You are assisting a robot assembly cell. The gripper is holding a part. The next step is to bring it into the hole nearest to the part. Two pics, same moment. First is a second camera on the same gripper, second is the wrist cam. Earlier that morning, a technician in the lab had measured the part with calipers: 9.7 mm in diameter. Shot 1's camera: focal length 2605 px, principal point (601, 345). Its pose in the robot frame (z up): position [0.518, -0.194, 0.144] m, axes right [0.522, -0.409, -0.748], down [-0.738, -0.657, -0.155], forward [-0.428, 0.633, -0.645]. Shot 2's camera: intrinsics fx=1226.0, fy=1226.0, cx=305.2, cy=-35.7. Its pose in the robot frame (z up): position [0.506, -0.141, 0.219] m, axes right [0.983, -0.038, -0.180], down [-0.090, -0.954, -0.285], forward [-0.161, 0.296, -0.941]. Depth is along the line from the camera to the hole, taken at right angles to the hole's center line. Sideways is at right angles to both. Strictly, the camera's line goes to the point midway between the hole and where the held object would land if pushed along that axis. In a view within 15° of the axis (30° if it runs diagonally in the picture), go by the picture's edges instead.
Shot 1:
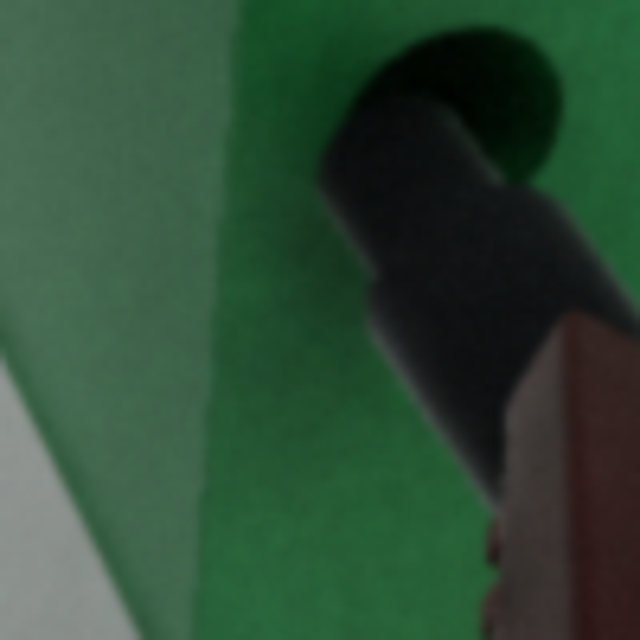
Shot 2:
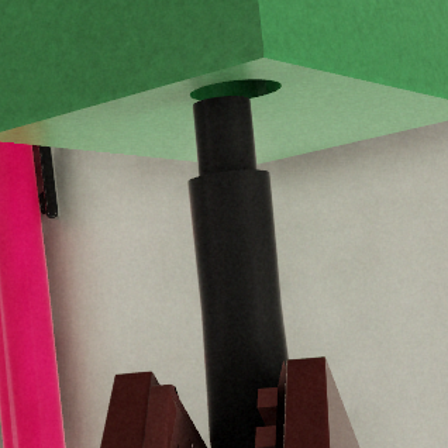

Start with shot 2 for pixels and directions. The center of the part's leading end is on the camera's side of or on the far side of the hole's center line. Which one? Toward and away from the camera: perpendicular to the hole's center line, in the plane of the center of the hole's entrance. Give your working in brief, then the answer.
Shot 2: leading end at (221, 102), hole at (235, 90)
Shot 1: leading end at (390, 162), hole at (450, 135)
Let g be the gap along the axis, d the offset away from shot 2's camera, and s the offset to the right in shot 2
s ≈ -1.9 mm
In shot 2 it looks 1.3 mm out along the axis: 0.98 g + 0.22 d = 1.3
In shot 1 it looks -0.6 mm out along the axis: 0.68 g + 0.7 d - 0.22 s = -0.6
Solving: g = 2.1 mm, d = -3.5 mm
So: camera's side
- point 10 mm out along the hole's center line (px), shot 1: (546, 262)
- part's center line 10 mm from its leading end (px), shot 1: (484, 295)
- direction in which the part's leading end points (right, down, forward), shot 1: [-0.44, -0.59, 0.67]
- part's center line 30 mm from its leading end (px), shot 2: (247, 364)
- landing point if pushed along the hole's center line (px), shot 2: (219, 86)
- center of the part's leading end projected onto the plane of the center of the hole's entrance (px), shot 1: (371, 137)
